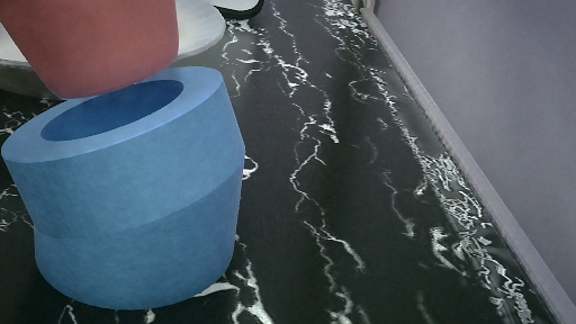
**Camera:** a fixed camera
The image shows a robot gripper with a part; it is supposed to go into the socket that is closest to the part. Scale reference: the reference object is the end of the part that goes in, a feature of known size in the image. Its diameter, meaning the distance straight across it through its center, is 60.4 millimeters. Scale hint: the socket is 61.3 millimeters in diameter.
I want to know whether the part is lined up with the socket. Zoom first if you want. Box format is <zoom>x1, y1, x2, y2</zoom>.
<zoom>0, 0, 300, 300</zoom>
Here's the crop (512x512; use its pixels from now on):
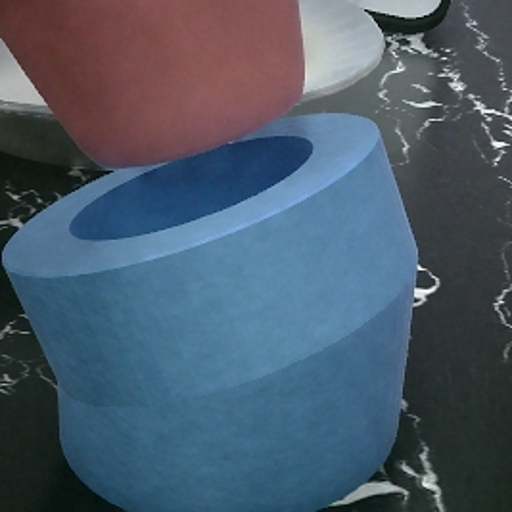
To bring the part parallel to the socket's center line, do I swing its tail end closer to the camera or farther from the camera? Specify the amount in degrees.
0 deg
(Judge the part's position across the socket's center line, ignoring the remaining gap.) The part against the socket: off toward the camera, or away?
toward the camera
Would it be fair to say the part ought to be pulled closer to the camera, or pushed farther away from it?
pushed
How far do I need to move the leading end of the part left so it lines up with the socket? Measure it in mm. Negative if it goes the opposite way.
6.7
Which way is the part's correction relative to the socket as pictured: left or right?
Left
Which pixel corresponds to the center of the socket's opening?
(192, 184)
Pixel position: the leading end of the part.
(202, 130)
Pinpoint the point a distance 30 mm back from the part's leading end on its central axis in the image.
(155, 7)
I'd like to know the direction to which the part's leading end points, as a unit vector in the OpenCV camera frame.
[0.26, 0.88, 0.38]
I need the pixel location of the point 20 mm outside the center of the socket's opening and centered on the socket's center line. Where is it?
(162, 107)
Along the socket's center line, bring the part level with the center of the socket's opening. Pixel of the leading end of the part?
(220, 179)
